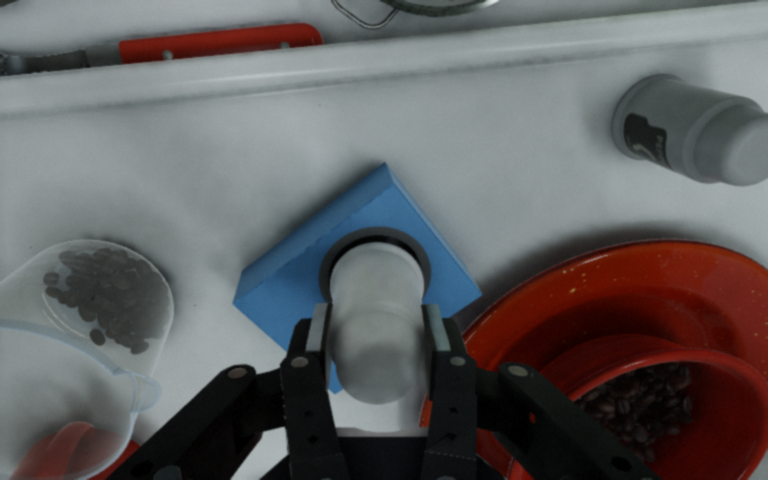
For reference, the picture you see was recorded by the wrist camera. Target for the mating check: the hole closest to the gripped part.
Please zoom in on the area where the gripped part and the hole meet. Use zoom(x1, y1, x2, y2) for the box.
zoom(210, 140, 460, 390)
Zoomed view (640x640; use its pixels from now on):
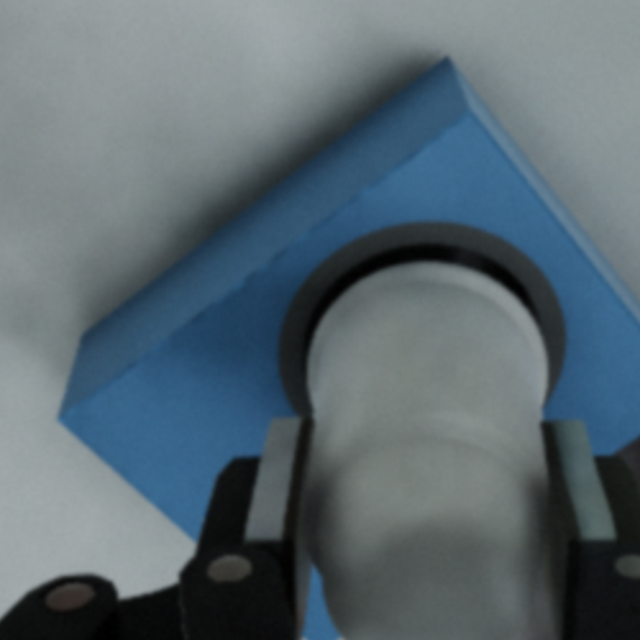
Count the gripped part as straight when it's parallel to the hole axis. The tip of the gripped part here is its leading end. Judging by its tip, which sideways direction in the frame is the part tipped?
Right
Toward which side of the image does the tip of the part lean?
Right
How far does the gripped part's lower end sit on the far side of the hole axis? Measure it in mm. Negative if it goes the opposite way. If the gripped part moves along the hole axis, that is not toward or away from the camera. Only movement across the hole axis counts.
1
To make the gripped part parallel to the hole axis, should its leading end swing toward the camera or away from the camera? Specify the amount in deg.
6.1° toward
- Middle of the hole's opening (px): (423, 353)
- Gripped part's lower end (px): (427, 370)
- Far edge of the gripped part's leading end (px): (447, 473)
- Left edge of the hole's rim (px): (305, 378)
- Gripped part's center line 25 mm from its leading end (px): (428, 435)
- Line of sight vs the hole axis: 30.6°
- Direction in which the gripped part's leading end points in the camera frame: [-0.02, -0.35, 0.94]
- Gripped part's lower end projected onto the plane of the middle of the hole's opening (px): (424, 356)
